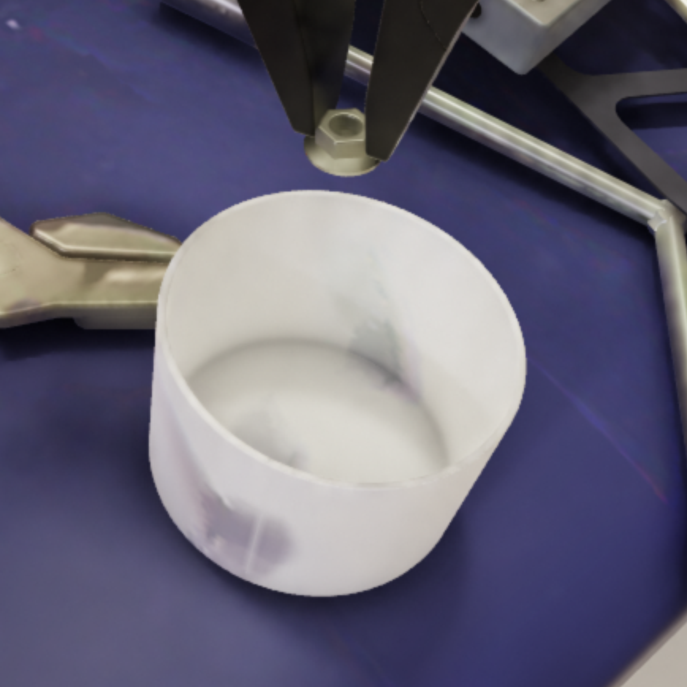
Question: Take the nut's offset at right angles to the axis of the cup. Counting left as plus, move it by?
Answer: -10 mm

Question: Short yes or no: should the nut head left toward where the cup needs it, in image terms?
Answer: No

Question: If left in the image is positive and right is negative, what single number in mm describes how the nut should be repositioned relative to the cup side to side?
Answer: -10 mm

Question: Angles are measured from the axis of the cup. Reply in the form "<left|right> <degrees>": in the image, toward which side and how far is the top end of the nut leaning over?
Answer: left 8

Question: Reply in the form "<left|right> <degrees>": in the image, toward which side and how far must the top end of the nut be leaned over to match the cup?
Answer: right 8

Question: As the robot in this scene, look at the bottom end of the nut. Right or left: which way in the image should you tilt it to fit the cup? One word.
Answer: left

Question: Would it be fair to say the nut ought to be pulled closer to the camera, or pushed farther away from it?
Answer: pulled

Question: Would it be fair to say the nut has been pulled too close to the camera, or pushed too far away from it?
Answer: pushed
